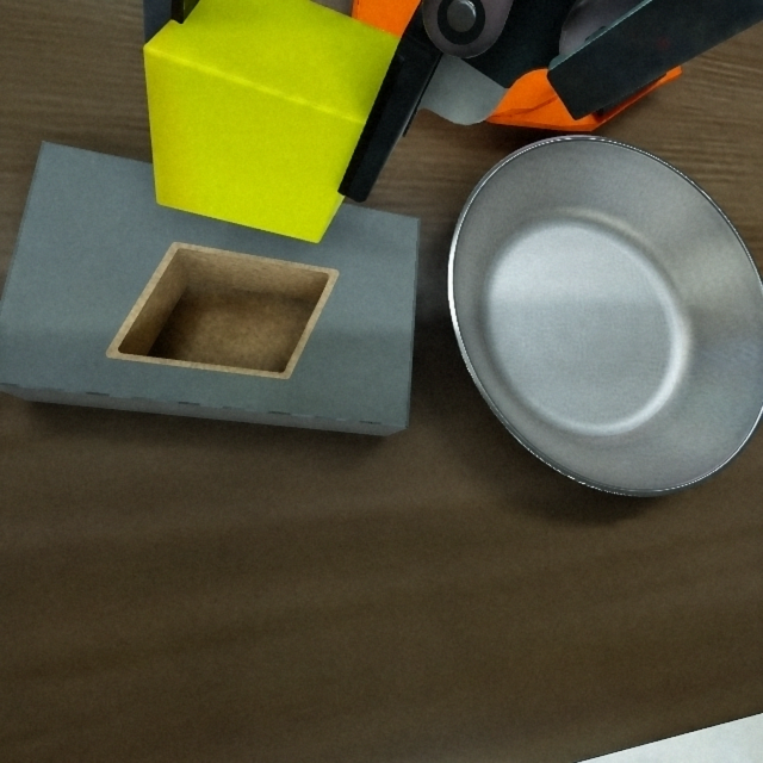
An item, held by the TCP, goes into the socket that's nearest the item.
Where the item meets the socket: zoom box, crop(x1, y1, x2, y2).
crop(20, 0, 470, 450)
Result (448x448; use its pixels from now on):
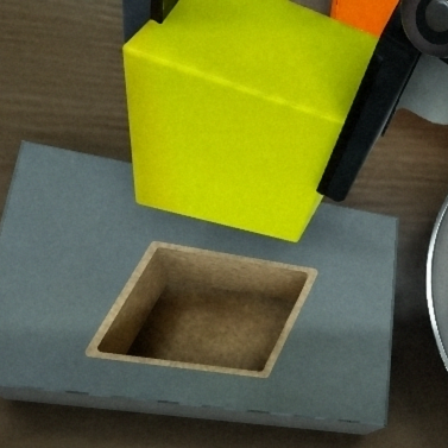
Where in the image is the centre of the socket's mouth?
(210, 309)
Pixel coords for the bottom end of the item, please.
(245, 186)
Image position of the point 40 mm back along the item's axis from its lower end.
(275, 45)
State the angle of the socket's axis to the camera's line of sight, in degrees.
20 deg
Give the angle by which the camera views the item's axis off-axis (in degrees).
40 deg
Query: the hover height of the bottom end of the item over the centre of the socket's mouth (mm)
21 mm
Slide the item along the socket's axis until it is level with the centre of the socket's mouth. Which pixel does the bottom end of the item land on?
(243, 227)
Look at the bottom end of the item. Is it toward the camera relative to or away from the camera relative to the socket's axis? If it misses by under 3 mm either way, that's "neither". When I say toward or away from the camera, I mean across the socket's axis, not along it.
away
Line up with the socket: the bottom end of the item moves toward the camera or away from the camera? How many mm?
toward, 26 mm
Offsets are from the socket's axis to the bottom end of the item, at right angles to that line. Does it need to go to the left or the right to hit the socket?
left
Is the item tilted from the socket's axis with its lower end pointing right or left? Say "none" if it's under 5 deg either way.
left
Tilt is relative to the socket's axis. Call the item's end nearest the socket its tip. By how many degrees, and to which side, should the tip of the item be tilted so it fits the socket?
7° to the right
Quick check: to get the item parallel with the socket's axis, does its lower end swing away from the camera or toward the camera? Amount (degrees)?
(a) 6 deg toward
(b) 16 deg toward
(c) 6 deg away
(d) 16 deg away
c
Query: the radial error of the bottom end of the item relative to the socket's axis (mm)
28 mm
